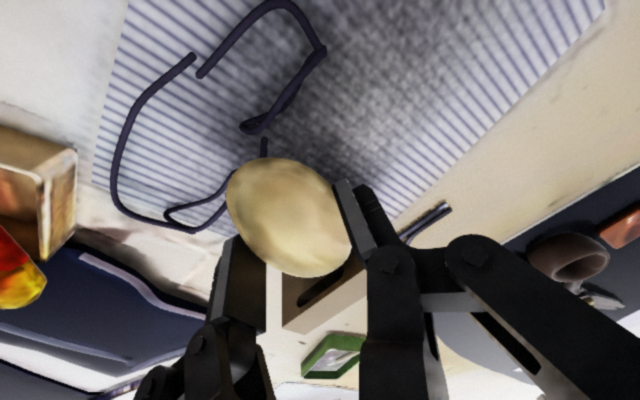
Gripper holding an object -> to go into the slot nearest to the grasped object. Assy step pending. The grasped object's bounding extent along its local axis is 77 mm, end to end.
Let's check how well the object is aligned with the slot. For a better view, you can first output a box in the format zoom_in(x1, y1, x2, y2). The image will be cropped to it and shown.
zoom_in(120, 110, 390, 380)
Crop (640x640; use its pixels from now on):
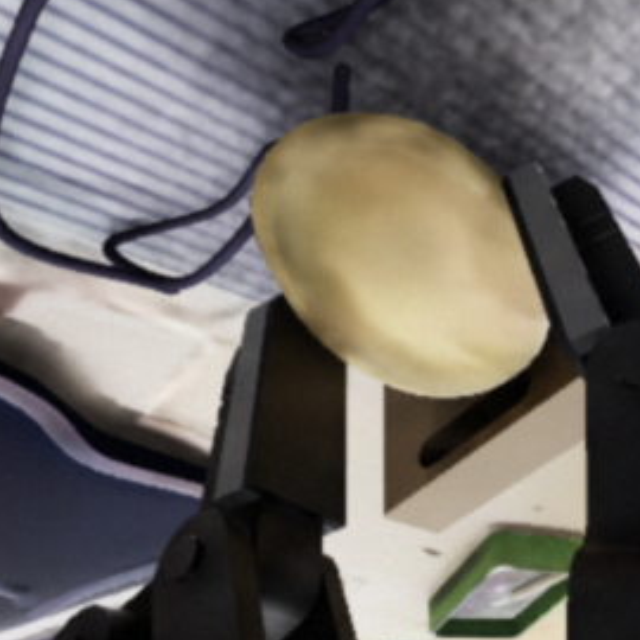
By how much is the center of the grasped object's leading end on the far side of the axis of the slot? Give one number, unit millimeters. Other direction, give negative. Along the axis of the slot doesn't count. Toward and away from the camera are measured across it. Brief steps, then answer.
Leading end at [490, 383], slot at [471, 421]
Gap along the axis ≈ 2.4 mm
Pushed straight in, it lands at [497, 387]
Its miss has a component of 11.3 px towards the camera
Scale that way ≈ 2.7 px/mm
Offset = 11.3 / 2.7 = 4.2 mm
Final answer: -4.2
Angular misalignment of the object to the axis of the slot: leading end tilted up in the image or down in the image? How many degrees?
16 degrees down
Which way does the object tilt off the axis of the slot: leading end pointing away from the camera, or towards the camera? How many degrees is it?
20 degrees away
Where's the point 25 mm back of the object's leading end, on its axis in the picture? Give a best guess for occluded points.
[447, 322]
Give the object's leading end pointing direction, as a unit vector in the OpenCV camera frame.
[0.36, 0.68, 0.63]
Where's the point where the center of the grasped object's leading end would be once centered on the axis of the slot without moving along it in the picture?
[463, 418]
